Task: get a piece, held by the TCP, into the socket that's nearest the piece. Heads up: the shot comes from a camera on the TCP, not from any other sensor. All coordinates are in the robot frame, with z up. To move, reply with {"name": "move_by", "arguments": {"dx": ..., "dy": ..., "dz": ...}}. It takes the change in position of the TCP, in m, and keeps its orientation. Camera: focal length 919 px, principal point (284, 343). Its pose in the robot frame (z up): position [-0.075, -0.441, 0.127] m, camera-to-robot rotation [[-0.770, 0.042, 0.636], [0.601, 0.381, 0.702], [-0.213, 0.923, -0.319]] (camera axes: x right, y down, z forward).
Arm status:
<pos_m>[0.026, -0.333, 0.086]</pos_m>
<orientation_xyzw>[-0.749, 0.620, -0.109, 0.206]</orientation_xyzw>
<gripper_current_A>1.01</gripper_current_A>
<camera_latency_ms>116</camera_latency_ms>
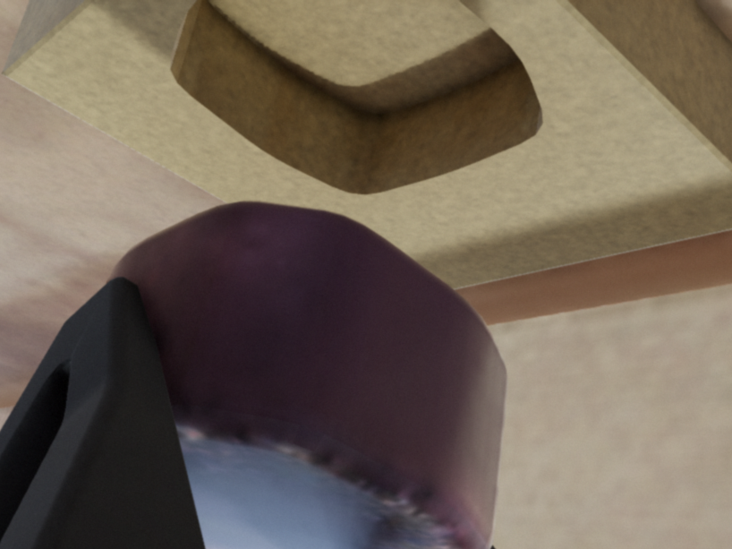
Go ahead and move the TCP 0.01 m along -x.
{"name": "move_by", "arguments": {"dx": -0.010, "dy": 0.000, "dz": 0.000}}
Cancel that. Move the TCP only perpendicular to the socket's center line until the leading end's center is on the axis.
{"name": "move_by", "arguments": {"dx": 0.001, "dy": 0.000, "dz": 0.000}}
